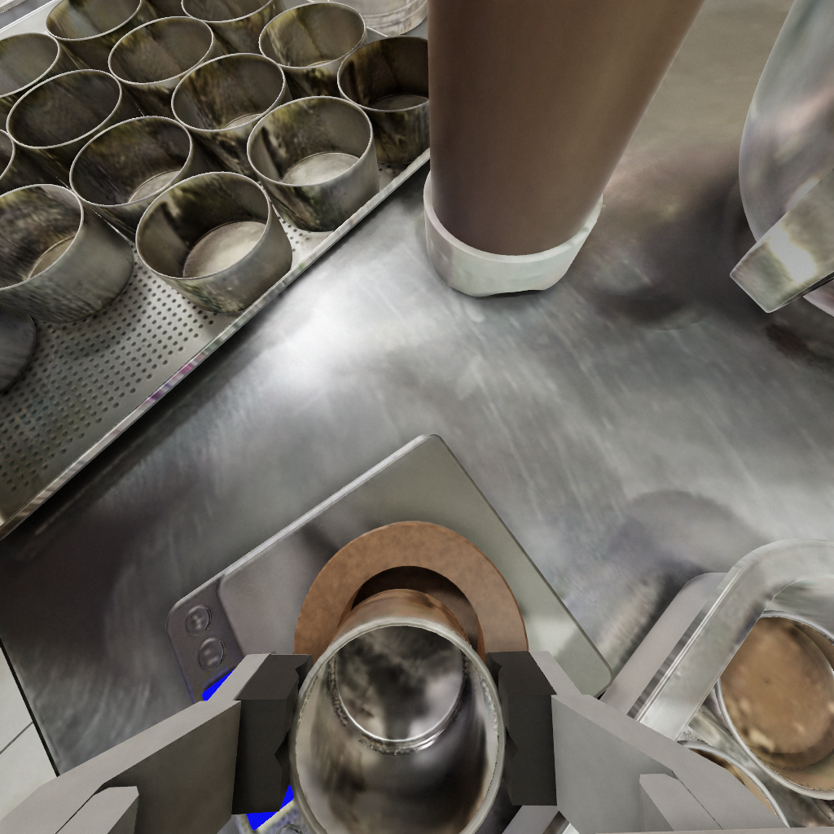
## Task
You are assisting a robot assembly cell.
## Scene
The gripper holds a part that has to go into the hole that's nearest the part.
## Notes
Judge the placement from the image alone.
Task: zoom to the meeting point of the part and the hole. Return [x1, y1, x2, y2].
[290, 484, 640, 834]
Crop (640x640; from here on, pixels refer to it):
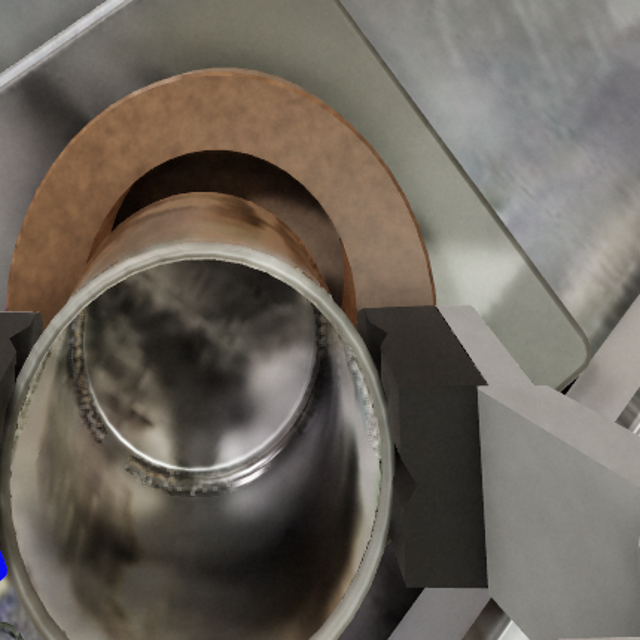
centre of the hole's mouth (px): (216, 301)
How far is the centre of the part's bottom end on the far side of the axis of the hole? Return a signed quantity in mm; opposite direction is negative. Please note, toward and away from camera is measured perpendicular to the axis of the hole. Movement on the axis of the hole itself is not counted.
2.8
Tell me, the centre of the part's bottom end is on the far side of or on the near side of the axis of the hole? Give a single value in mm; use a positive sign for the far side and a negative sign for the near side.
2.8
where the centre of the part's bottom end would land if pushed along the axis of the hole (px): (203, 319)
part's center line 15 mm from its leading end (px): (199, 405)
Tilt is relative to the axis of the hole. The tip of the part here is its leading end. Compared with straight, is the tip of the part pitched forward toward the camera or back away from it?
The tip is pitched forward toward the camera.
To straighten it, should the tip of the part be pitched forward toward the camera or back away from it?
The tip should be pitched back away from the camera.
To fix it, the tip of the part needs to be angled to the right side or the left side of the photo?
It needs to be angled to the right side.
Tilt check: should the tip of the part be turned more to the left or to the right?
right
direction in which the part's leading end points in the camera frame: [-0.04, 0.18, 0.98]
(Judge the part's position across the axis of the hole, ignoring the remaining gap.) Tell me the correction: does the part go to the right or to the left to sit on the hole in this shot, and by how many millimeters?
To the right, 1.5 millimeters
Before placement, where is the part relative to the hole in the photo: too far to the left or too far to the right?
It's too far to the left.
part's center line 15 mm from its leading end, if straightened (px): (187, 389)
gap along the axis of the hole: 3.4 mm
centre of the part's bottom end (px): (200, 330)
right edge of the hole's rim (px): (354, 343)
